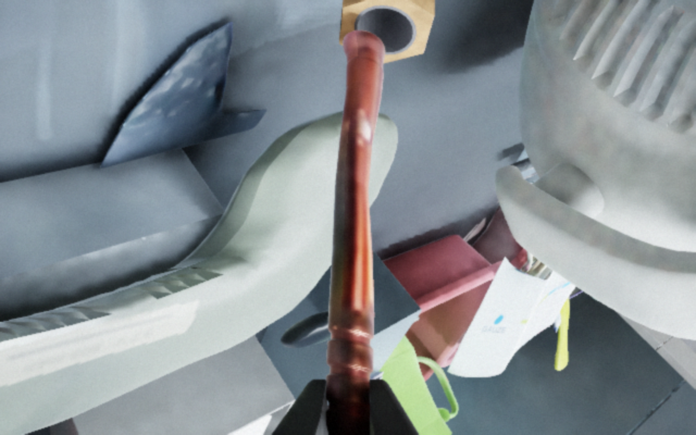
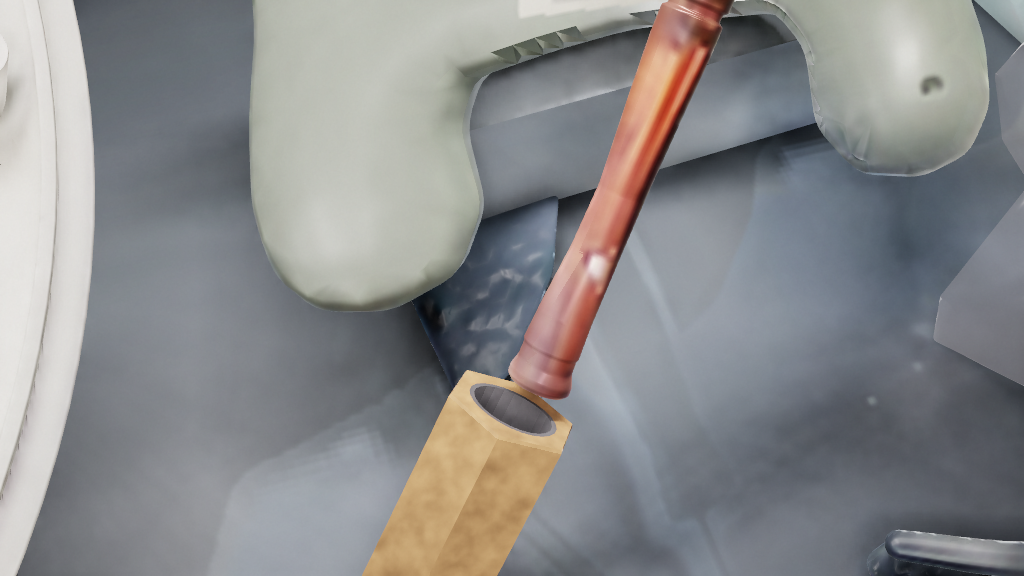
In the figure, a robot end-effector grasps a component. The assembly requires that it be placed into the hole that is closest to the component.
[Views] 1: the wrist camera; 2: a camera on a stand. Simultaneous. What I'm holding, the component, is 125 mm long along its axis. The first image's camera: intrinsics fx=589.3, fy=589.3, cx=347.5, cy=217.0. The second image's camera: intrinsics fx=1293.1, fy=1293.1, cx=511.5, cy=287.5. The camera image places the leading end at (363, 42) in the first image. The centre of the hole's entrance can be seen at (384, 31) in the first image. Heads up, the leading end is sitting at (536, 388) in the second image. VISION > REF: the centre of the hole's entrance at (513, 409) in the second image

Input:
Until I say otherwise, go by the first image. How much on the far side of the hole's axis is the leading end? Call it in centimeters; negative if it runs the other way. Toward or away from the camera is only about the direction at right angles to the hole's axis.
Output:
0.02

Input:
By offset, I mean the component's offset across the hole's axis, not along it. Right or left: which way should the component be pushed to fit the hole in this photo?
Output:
It should be pushed to the right.

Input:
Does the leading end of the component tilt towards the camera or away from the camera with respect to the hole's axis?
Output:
towards
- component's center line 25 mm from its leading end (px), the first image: (359, 134)
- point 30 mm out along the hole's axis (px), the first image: (378, 136)
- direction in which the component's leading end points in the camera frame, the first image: [0.05, -0.93, 0.37]
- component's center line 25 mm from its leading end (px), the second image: (588, 262)
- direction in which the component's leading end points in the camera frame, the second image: [-0.35, 0.88, 0.32]
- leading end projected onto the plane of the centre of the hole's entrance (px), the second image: (527, 405)
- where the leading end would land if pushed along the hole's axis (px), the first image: (364, 30)

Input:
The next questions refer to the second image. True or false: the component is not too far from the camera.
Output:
False

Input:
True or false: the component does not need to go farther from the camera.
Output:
True
